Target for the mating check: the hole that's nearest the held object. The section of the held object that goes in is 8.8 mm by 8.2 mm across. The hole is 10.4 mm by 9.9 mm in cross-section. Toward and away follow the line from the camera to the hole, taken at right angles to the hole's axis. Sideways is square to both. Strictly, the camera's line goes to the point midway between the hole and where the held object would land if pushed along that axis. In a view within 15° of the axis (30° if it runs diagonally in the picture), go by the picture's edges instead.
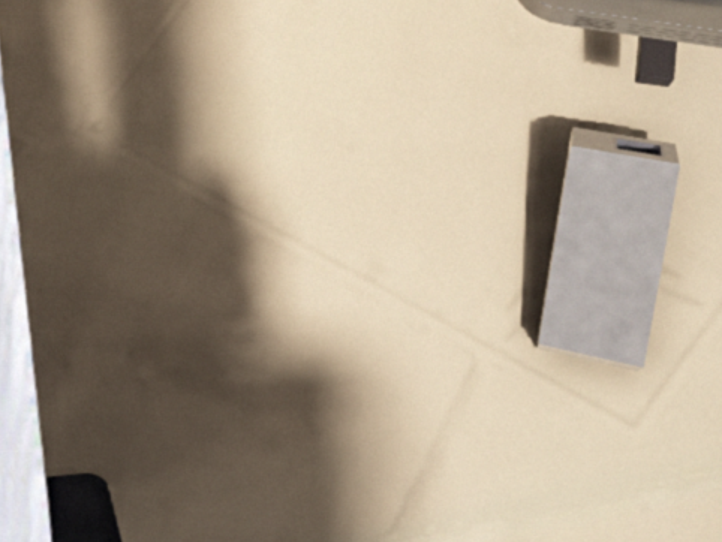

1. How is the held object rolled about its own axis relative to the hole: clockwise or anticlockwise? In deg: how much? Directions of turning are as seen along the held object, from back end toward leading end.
anticlockwise, 2°
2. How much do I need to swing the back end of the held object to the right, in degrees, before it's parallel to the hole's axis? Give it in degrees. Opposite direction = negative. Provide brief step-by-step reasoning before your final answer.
Leading end at (653, 82)
10 mm back along its center line: (657, 41)
If it were straight, that would be at (661, 41)
The difference has a component of 3.0 px to the left
At about 4.66 px/mm, that's 3.0 / 4.66 = 0.6 mm
Its back end leans asin(0.6 / 10) = 3° that way, so its leading end points to the right
Answer: +3
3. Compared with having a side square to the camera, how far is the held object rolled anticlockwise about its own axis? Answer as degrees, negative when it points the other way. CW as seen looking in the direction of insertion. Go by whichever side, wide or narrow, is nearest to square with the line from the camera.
+5
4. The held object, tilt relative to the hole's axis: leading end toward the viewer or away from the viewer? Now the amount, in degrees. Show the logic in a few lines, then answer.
If it were straight, the held object would be seen about 79° from end-on
It's seen about 101° from end-on
Its back end leans 101 - 79 = 22° away from the viewer, so its leading end points toward the viewer
Answer: toward, 22°
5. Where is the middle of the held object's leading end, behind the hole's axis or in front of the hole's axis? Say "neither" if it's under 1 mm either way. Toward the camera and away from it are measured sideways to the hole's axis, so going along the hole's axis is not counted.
in front
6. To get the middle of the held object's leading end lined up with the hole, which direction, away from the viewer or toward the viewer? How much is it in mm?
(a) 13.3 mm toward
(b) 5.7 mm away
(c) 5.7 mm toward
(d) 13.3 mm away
b
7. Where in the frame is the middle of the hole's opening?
(638, 147)
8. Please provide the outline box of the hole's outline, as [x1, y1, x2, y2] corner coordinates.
[616, 138, 661, 156]
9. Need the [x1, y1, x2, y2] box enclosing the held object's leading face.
[634, 76, 674, 87]
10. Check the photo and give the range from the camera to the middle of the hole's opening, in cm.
38.4 cm
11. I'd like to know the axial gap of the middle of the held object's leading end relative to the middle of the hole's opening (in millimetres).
17.8 mm
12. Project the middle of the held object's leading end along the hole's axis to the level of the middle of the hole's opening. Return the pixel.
(641, 153)
